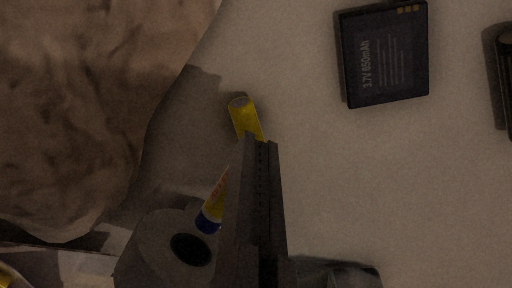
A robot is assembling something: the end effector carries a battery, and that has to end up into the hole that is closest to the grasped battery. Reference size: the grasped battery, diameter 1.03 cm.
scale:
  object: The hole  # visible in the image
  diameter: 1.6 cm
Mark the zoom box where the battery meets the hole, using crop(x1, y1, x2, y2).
crop(130, 158, 260, 288)
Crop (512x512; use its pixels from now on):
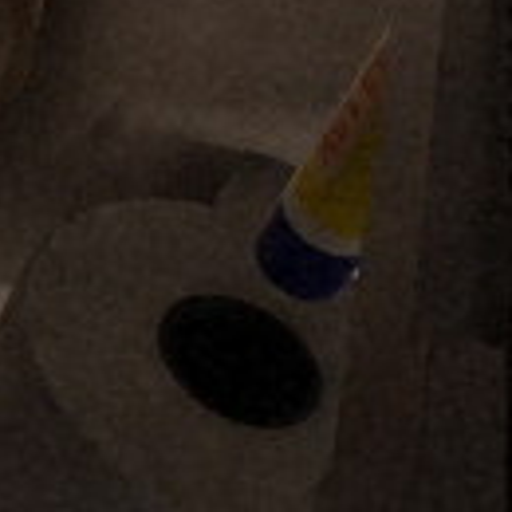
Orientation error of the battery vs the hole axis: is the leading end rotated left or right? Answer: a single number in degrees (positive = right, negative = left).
-2
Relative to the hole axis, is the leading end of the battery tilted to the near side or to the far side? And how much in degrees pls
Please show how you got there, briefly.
Leading end at (290, 274)
10 mm back along its center line: (334, 209)
If it were straight, that would be at (334, 203)
The difference has a component of 4.2 px to the near side
At about 5.76 px/mm, that's 4.2 / 5.76 = 0.7 mm
Its back end leans asin(0.7 / 10) = 4° that way, so its leading end points to the far side
Answer: 4° to the far side
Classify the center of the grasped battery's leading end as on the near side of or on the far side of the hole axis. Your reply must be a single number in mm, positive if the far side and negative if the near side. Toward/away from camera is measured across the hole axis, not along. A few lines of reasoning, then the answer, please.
Leading end at (290, 274), hole at (241, 360)
Gap along the axis ≈ 10.9 mm
Pushed straight in, it lands at (245, 348)
Its miss has a component of 12.1 px to the far side
Scale that way ≈ 6.2 px/mm
Offset = 12.1 / 6.2 = 2.0 mm
Answer: +2.0
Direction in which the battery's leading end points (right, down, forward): [-0.47, 0.72, 0.51]
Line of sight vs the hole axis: 51°
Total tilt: 5°
